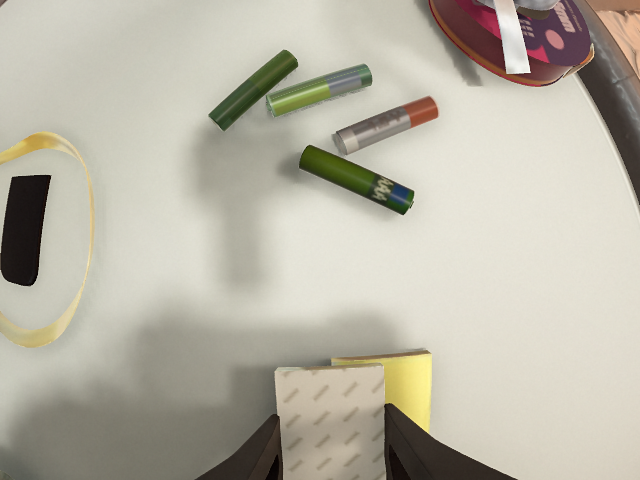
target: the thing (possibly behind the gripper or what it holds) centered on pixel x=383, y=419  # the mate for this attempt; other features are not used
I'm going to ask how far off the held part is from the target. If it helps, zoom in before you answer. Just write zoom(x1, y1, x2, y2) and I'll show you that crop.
zoom(130, 140, 470, 480)
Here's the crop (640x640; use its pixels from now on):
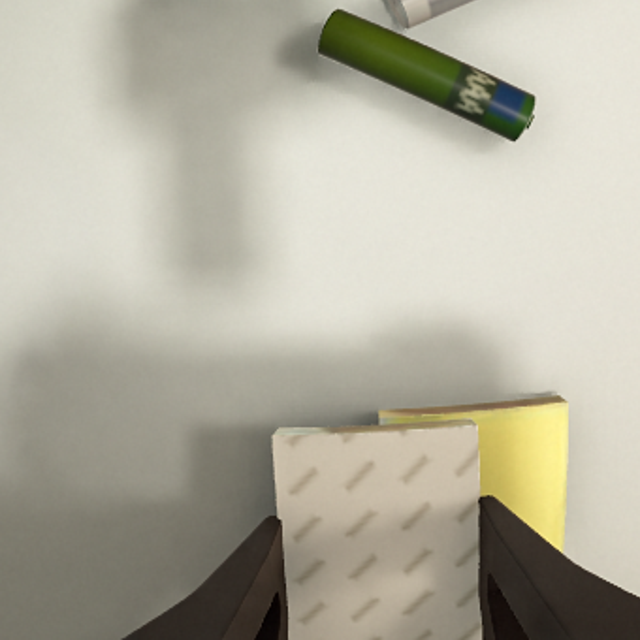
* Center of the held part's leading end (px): [381, 547]
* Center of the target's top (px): [476, 525]
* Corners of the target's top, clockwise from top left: [378, 420], [568, 404], [559, 607], [386, 626]
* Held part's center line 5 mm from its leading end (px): [381, 557]
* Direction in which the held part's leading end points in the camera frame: [0.02, 0.21, 0.98]
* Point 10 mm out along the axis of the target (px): [484, 547]
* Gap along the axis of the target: 7.7 mm
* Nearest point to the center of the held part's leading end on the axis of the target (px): [482, 542]
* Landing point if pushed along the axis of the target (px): [380, 530]
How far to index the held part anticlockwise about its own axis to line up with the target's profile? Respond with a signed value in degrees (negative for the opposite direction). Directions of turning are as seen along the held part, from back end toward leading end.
-1
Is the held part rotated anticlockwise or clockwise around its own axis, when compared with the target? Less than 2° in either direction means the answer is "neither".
neither
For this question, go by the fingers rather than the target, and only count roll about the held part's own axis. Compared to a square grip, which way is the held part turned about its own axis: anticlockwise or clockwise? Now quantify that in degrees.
Anticlockwise, 1°
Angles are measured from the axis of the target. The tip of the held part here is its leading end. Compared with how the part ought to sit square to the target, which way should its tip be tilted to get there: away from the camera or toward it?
Toward it
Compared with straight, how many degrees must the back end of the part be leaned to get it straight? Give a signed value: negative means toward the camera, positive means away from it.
+7°
